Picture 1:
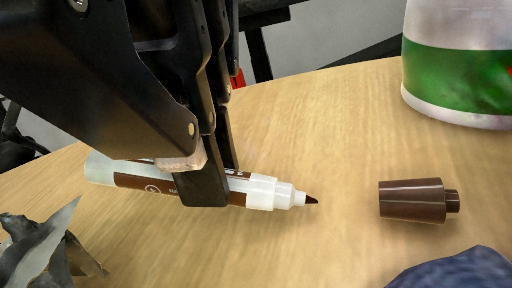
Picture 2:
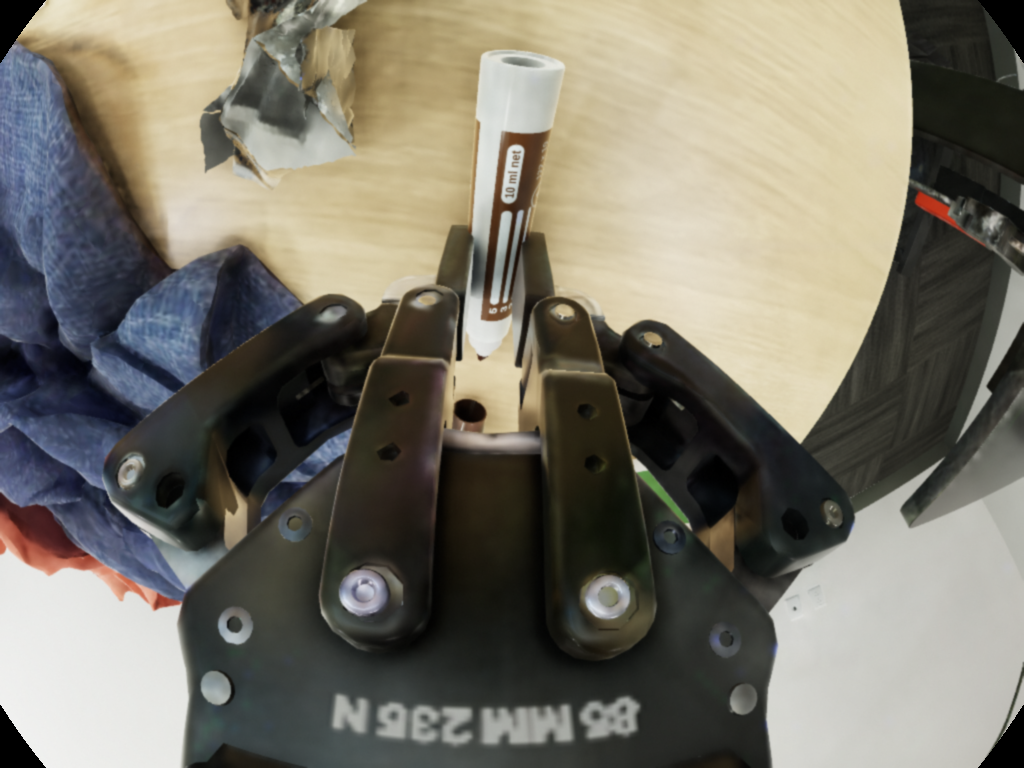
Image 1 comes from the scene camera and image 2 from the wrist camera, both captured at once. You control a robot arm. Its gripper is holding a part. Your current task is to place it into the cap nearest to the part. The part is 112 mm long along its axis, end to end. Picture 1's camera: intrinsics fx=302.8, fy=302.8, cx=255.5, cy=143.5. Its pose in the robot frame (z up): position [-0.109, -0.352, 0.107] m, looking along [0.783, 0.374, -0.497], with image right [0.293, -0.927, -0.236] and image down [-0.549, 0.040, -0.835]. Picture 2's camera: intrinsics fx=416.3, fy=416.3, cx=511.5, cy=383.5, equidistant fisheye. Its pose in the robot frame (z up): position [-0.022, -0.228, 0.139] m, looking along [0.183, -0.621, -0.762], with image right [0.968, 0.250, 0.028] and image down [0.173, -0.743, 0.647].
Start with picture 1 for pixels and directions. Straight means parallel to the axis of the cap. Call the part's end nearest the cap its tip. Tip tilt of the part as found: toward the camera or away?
As found, the tip is tilted 17° away from the camera.
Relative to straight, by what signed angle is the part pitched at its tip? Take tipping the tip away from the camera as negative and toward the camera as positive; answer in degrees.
-17°
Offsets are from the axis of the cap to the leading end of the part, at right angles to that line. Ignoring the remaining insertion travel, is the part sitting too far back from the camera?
Yes.
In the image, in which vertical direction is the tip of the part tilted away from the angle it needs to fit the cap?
Down
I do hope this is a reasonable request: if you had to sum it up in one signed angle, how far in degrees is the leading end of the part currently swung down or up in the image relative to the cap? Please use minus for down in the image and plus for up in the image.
-8°
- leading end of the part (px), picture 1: (318, 201)
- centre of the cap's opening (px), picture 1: (379, 199)
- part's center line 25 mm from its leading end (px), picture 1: (266, 193)
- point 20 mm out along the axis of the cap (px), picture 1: (331, 198)
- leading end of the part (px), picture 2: (483, 358)
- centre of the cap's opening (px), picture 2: (469, 410)
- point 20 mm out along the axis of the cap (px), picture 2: (478, 375)
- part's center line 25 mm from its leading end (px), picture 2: (488, 317)
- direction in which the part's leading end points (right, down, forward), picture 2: [-0.12, 0.53, 0.84]
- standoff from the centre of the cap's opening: 26 mm
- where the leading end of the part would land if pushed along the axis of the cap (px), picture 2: (471, 406)
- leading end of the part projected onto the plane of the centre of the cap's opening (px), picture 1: (379, 203)
